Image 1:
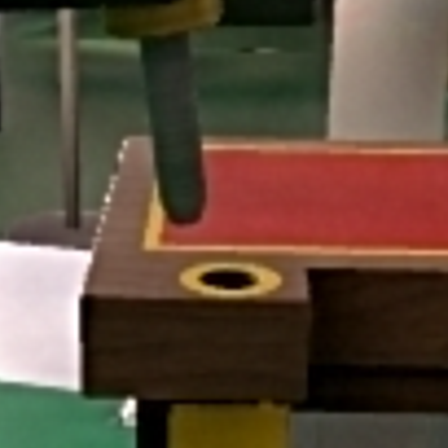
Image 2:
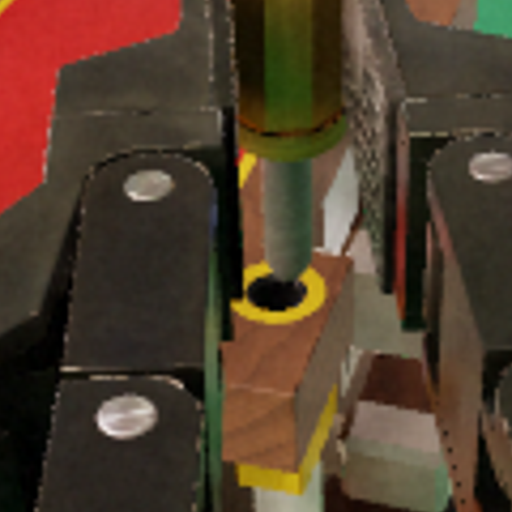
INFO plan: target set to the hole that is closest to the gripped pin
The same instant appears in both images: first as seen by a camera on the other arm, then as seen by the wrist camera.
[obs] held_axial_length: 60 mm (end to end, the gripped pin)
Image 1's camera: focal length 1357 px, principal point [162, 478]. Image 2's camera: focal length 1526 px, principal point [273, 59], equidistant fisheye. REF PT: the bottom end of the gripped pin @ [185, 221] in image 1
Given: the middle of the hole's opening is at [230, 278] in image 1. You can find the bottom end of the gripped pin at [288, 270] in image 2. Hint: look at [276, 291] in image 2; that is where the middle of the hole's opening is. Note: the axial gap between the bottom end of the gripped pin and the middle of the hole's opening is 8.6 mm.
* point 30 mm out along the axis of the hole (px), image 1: [237, 38]
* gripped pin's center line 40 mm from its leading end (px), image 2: [285, 9]
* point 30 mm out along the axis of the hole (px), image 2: [267, 96]
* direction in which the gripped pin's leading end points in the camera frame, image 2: [0.02, 0.79, 0.61]
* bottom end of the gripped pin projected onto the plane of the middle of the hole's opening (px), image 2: [290, 323]
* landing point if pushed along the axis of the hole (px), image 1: [185, 287]

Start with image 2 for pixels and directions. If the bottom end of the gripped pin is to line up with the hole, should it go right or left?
left

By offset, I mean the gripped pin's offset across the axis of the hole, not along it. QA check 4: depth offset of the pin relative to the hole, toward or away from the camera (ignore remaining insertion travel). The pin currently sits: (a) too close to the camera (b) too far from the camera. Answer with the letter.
a

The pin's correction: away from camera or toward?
Away from the camera.

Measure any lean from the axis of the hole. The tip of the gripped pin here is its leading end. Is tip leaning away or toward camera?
away

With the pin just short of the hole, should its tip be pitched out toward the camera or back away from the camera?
Out toward the camera
